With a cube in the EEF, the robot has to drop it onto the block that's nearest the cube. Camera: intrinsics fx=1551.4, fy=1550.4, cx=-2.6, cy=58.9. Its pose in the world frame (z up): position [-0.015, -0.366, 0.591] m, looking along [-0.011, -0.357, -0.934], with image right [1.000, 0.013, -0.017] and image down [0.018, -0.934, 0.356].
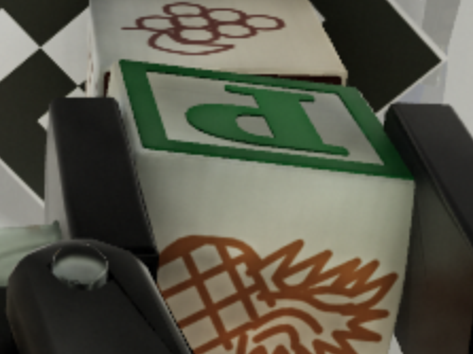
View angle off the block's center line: 26°
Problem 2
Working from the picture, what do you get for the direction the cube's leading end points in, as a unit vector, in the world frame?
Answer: [-0.03, -0.05, -1.00]
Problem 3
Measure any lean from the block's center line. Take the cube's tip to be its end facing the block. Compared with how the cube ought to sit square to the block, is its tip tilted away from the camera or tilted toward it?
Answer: Away from the camera
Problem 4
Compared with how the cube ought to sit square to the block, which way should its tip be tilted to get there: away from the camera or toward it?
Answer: Toward it
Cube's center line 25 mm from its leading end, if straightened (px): (242, 289)
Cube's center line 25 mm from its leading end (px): (250, 278)
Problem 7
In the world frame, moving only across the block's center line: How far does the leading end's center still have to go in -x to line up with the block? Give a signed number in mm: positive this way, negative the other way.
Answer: -0.4
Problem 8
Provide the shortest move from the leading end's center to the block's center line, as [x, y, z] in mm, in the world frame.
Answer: [0.4, -0.5, 0.0]
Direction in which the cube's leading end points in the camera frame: [-0.01, -0.31, 0.95]
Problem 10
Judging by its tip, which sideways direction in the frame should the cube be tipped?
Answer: Right
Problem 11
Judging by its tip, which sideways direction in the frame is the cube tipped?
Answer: Left
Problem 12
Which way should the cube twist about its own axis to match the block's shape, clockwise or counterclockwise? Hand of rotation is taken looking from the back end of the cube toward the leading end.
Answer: Counterclockwise
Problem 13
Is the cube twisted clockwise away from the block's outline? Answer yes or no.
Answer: Yes
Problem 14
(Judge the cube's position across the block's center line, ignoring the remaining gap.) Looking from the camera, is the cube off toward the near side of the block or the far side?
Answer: Near side
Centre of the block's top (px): (216, 182)
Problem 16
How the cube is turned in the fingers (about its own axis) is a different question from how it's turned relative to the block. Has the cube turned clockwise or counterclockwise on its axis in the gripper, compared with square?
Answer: Clockwise
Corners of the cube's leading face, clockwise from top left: (112, 56), (360, 85), (312, 310), (76, 283)
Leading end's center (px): (215, 186)
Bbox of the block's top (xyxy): [89, 65, 350, 292]
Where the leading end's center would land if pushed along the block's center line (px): (213, 178)
